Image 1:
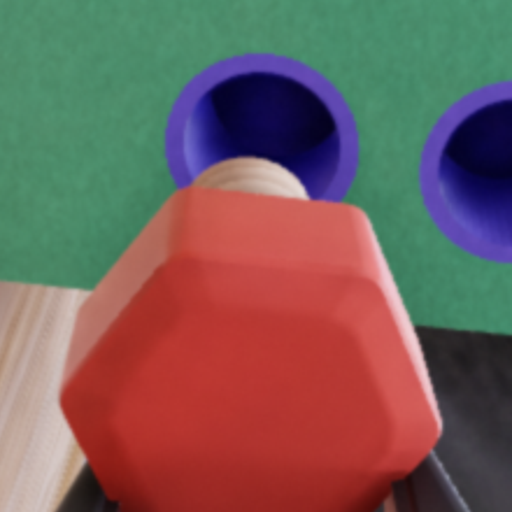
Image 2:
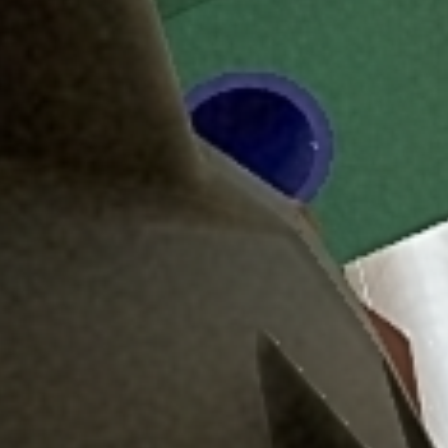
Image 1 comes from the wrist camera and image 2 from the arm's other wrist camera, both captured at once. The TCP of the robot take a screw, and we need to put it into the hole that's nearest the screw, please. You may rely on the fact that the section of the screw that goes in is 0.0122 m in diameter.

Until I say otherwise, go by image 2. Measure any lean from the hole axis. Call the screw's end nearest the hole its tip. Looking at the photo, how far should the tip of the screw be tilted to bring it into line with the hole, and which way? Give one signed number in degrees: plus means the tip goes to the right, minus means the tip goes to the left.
-7°
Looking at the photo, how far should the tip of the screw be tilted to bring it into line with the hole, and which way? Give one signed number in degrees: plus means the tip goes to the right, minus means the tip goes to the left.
-7°
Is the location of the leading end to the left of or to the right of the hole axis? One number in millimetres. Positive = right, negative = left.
0
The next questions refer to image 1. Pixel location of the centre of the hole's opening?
[261, 147]
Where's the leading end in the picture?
[245, 215]
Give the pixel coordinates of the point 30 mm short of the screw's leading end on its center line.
[252, 390]
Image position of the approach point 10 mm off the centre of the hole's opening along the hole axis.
[251, 181]
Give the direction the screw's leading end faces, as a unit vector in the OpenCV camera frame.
[-0.08, -0.33, 0.94]
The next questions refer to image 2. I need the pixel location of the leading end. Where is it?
[262, 237]
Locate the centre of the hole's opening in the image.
[244, 153]
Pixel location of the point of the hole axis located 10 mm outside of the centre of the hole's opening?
[255, 194]
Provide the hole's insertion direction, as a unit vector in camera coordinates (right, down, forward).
[-0.07, -0.55, 0.83]
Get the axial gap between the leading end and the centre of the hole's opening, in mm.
19 mm
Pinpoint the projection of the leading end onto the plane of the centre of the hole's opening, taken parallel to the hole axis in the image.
[241, 155]
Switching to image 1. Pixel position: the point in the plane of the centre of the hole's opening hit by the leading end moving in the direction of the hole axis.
[265, 147]
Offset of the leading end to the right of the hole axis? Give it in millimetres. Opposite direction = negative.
0
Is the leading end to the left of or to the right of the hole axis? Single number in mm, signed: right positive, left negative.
0
